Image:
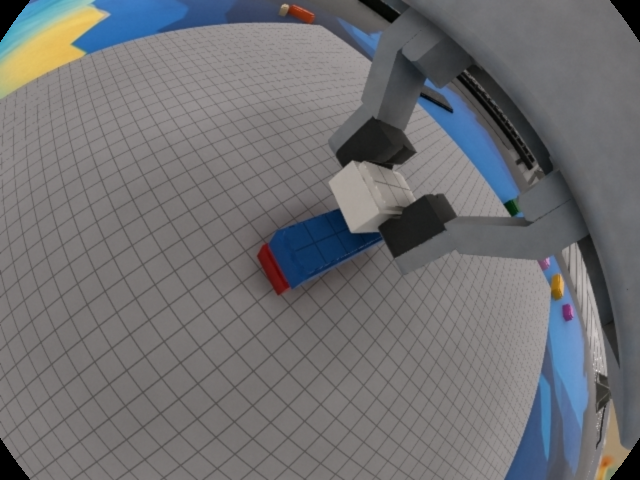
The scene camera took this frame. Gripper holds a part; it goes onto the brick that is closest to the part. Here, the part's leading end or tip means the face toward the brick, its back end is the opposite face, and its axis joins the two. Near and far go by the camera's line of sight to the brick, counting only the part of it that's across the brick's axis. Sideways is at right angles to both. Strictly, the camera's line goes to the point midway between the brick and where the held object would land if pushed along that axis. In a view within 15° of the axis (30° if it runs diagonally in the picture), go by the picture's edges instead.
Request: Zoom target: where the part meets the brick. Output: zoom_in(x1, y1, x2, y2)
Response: zoom_in(230, 130, 460, 360)
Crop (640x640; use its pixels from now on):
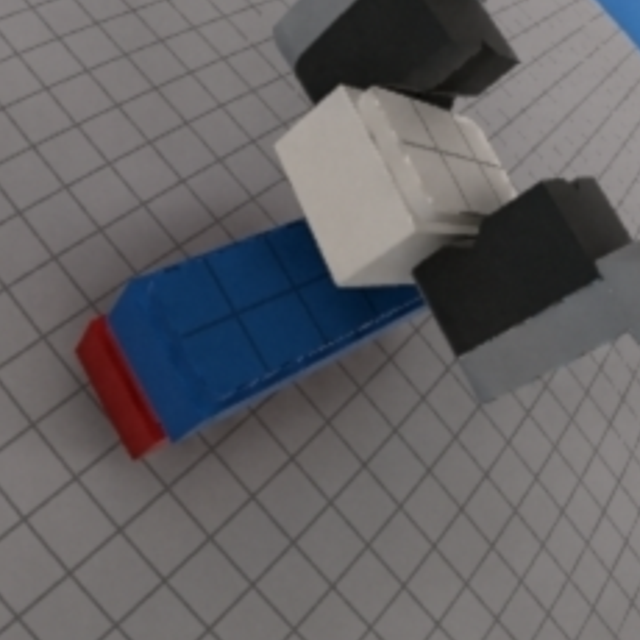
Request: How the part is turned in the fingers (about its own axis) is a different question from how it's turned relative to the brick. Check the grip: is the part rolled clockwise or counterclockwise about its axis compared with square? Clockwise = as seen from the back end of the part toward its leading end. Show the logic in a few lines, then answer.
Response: Across its leading end, its midline runs from (346, 157) to (408, 284)
Square in the fingers, that would run from (341, 156) to (413, 283)
So it's rolled about 8° clockwise
Answer: Clockwise
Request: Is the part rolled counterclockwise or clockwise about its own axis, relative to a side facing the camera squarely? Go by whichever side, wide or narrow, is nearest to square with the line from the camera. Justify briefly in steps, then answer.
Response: Across its leading end, its midline runs from (346, 157) to (408, 284)
Square to the camera, that would run from (331, 158) to (420, 278)
So it's rolled about 22° clockwise
Answer: Clockwise
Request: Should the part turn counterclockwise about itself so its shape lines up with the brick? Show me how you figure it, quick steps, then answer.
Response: Across its leading end, its midline runs from (346, 157) to (408, 284)
Matched to the brick, that would run from (339, 156) to (414, 282)
So it's rolled about 11° clockwise
Answer: Yes
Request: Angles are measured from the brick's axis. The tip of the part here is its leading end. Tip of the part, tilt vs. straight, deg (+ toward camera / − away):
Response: 16°
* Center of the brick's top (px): (347, 265)
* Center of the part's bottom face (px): (376, 218)
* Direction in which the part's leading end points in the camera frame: [-0.62, 0.46, 0.64]
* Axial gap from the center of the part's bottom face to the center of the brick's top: 7.4 mm
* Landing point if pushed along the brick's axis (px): (342, 250)
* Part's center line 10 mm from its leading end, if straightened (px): (431, 166)
